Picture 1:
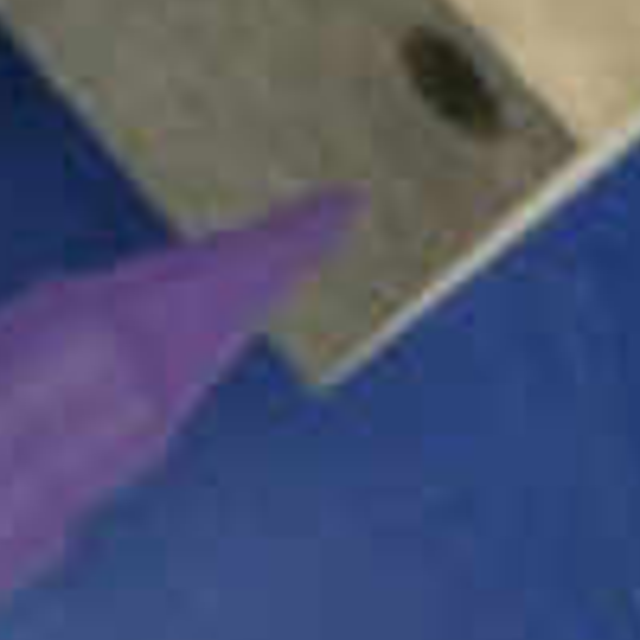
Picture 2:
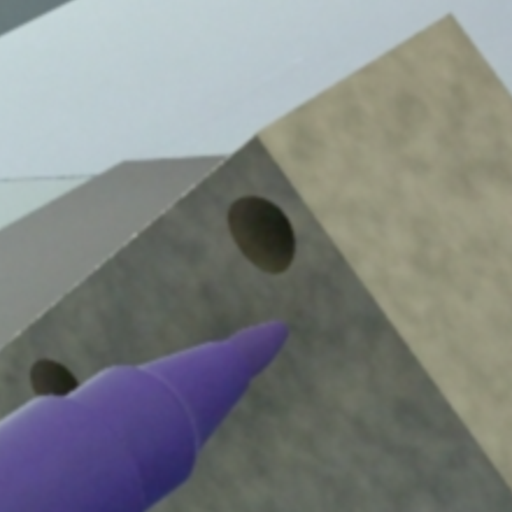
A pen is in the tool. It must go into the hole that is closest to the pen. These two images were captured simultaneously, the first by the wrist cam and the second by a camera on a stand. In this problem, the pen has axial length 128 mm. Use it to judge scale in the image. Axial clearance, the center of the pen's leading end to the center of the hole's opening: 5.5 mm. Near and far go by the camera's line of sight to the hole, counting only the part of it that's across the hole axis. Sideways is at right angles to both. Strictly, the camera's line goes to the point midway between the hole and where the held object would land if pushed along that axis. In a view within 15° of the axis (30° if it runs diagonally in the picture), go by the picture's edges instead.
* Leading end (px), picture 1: [358, 193]
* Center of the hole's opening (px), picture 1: [451, 85]
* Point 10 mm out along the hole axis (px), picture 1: [322, 184]
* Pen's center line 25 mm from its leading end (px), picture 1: [29, 413]
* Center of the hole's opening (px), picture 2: [262, 233]
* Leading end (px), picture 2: [285, 326]
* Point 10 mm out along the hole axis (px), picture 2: [197, 276]
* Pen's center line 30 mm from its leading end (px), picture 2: [67, 479]
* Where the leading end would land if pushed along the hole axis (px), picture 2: [319, 302]
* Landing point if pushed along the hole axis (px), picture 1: [425, 142]
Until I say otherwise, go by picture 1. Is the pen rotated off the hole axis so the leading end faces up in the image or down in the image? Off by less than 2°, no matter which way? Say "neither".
Down
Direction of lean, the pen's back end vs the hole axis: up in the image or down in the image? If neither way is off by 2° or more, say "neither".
Up
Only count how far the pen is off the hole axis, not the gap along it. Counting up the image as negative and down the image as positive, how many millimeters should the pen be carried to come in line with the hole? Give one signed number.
-1.7 mm
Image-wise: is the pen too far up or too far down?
Too far down
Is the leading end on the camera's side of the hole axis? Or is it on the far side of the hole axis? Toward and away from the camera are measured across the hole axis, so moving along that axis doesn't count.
Far side
